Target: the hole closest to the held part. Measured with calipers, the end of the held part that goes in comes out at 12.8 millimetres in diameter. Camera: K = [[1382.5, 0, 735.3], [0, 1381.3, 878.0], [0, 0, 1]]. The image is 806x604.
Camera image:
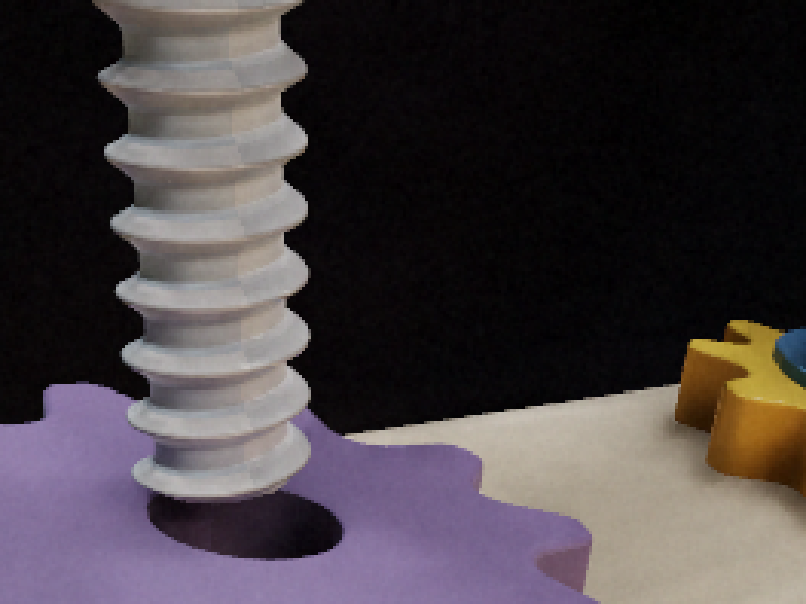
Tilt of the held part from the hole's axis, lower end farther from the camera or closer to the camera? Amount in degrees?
Closer, 1 degree
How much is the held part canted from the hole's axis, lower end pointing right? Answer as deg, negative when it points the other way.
4
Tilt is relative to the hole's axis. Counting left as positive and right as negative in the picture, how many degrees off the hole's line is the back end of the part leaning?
4°
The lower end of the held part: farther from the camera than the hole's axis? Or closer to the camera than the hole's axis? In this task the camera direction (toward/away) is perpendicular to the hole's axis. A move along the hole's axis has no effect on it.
Farther
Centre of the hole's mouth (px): (247, 518)
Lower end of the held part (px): (215, 482)
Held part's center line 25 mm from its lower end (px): (195, 81)
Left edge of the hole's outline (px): (147, 507)
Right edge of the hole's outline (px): (343, 528)
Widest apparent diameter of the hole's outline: 196 px
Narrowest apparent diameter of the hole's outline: 75 px
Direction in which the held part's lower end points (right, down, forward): [-0.16, 0.81, 0.56]
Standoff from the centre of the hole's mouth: 2.0 mm
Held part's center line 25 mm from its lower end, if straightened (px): (224, 88)
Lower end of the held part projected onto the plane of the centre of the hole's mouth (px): (215, 509)
